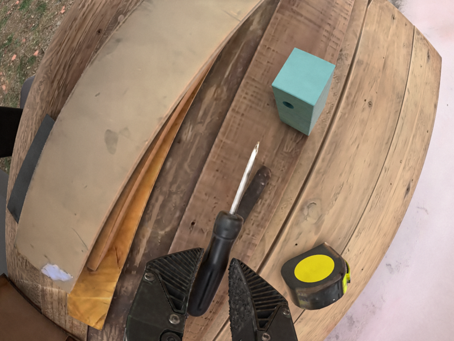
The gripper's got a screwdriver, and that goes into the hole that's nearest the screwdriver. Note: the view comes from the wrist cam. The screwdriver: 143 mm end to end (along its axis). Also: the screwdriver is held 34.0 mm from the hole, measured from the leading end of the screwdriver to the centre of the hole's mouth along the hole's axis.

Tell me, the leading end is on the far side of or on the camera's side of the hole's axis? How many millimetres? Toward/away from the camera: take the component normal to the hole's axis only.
Unclear from this view: somewhere between 8.0 mm to the camera's side and 2.0 mm to the far side. A closer look or another angle would help.
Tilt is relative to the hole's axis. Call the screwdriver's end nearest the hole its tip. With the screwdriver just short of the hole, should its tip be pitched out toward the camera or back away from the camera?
Out toward the camera
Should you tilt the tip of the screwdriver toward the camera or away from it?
toward
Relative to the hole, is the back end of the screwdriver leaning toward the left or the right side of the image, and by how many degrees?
Toward the right side, 11 degrees
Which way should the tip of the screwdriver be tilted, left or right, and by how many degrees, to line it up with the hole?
Right, 11 degrees
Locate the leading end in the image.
(258, 141)
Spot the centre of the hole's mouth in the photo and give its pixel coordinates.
(288, 105)
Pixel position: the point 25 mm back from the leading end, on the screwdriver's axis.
(246, 176)
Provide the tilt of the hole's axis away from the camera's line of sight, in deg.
72
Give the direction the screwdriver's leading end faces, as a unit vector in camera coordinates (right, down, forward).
[0.35, -0.94, -0.01]
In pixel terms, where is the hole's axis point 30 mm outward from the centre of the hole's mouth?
(267, 140)
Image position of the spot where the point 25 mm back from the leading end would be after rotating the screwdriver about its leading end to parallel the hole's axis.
(239, 172)
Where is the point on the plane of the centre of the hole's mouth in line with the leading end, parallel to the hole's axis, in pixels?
(283, 100)
